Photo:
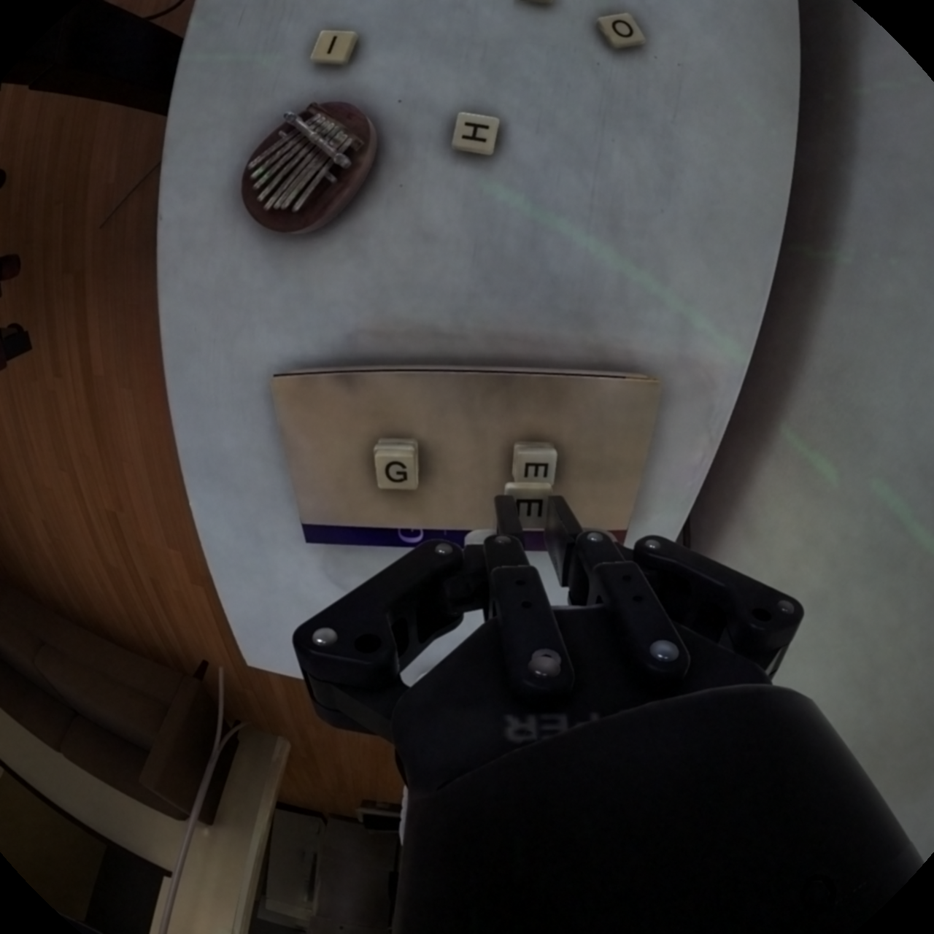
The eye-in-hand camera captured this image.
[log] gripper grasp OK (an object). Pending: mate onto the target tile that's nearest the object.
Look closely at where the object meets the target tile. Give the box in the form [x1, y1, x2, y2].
[450, 430, 580, 560]
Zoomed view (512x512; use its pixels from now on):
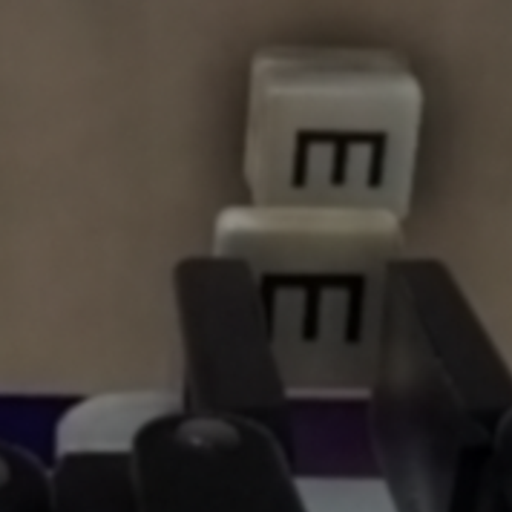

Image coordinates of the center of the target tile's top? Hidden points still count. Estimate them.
(338, 159)

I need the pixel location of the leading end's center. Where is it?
(300, 291)

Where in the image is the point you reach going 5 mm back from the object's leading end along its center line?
(307, 309)

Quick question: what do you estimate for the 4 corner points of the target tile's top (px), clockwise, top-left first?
(264, 87), (425, 90), (407, 227), (254, 225)

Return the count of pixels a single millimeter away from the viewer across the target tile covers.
7.0

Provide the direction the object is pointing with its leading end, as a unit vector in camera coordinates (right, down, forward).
[-0.01, -0.30, 0.95]

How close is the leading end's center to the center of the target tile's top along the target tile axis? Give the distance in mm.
27.2 mm

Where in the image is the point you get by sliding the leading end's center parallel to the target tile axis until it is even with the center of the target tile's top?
(277, 162)

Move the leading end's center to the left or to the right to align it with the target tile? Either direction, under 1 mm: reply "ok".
Right

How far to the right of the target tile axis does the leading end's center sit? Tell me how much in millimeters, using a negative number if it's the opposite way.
-7.3

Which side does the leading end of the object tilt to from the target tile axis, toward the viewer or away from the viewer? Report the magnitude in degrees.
12° away

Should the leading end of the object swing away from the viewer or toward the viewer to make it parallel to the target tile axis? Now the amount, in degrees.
12° toward

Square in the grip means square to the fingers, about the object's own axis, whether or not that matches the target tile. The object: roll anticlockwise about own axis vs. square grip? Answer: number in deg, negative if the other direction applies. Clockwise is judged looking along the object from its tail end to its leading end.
-1

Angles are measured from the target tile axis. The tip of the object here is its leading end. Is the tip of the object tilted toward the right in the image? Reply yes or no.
no
